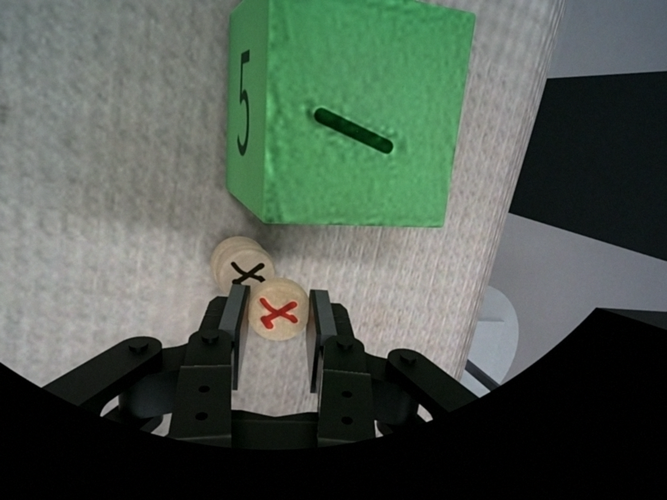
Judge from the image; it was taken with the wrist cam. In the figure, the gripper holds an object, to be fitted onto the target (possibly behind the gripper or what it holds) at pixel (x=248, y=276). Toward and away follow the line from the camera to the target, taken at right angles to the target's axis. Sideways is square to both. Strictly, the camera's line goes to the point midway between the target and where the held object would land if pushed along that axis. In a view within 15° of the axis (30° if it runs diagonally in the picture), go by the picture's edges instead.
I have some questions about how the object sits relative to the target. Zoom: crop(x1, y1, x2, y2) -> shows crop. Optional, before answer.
crop(200, 230, 350, 380)
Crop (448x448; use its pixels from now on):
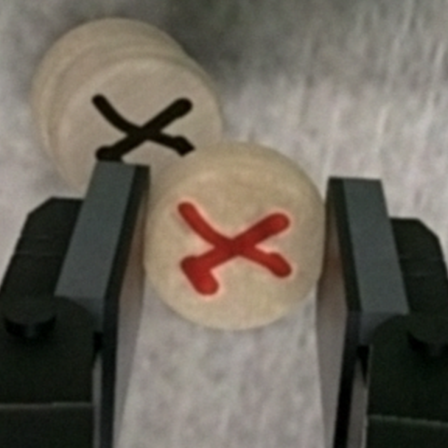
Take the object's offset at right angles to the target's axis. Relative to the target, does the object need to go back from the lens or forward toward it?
Forward toward the lens, 11.1 mm.
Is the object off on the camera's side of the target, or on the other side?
the other side
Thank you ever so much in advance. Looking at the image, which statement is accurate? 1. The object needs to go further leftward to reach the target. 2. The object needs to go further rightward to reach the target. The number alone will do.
1
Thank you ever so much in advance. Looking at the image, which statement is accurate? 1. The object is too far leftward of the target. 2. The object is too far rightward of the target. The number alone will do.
2
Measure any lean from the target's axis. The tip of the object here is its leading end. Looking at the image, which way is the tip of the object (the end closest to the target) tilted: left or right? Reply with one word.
right
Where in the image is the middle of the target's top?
(143,139)
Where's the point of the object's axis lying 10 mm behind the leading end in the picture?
(234,252)
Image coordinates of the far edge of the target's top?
(183,203)
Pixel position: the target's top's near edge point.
(102,70)
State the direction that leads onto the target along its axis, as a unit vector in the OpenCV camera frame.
[-0.35, -0.29, 0.89]
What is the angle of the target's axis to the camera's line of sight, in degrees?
23°
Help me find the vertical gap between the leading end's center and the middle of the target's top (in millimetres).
13.8 mm
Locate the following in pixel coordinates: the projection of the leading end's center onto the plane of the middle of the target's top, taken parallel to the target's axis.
(212,181)
